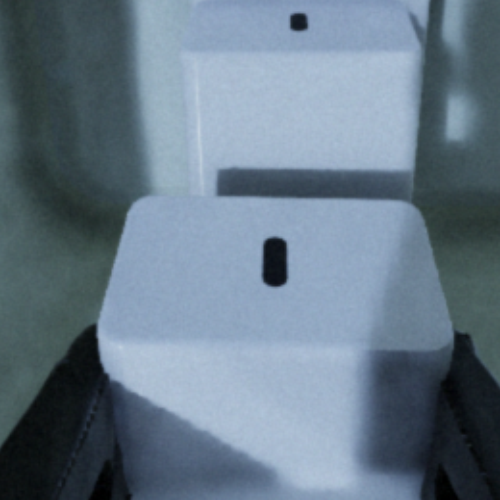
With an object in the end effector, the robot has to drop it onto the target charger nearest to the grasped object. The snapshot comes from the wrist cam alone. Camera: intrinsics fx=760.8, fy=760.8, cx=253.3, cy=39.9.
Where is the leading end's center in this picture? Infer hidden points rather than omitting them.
[272, 308]
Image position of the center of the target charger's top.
[299, 165]
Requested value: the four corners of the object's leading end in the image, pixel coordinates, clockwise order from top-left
[136, 191], [414, 197], [389, 409], [153, 402]
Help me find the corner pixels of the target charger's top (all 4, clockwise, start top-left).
[181, 52], [419, 51], [405, 267], [195, 265]
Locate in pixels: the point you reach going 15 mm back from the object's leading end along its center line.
[272, 395]
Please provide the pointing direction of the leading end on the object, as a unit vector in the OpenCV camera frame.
[0.03, -0.44, 0.90]
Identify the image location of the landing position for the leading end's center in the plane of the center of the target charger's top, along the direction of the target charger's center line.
[275, 212]
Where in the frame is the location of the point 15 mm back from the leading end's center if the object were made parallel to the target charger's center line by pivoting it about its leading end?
[270, 391]
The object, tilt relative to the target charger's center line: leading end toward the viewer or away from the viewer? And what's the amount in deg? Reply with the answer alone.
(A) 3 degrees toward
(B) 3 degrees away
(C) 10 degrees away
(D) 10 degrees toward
A
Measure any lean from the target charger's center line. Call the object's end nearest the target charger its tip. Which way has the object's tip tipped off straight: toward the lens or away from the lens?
Toward the lens, by 3°.
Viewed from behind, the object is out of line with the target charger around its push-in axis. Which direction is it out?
Clockwise
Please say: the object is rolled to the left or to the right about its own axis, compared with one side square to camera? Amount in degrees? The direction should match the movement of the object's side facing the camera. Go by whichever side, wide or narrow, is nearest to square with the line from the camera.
1 degree right
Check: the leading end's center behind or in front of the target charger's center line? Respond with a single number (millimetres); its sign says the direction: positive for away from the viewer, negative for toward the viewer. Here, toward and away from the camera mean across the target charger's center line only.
9.8
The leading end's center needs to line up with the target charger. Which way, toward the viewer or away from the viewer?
Toward
